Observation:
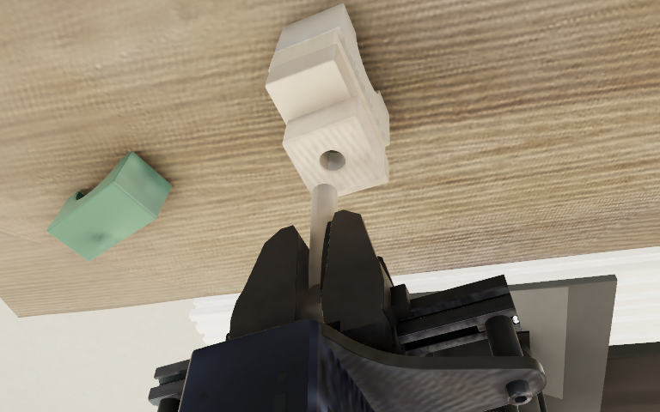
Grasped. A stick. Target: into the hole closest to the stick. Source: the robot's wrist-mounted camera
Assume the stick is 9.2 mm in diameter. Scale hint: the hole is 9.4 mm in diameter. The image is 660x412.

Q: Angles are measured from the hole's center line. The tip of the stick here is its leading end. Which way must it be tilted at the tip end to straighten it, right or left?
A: right

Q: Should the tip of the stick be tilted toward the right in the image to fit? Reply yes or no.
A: yes

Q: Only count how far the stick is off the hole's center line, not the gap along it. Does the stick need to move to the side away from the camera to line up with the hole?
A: No

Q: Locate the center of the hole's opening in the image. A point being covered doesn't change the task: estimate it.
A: (332, 161)

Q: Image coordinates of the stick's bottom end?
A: (324, 193)

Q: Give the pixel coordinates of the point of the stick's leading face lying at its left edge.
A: (311, 192)

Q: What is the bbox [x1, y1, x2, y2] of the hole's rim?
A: [319, 151, 344, 172]

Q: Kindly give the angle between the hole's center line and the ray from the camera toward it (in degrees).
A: 35

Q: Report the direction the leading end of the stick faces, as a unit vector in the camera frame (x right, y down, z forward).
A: [0.00, -0.64, 0.77]

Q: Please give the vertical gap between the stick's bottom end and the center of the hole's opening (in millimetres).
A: 15.4

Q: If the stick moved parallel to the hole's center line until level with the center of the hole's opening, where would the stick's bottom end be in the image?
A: (327, 168)

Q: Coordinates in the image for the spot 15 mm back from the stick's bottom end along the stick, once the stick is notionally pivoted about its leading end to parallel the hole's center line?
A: (321, 220)
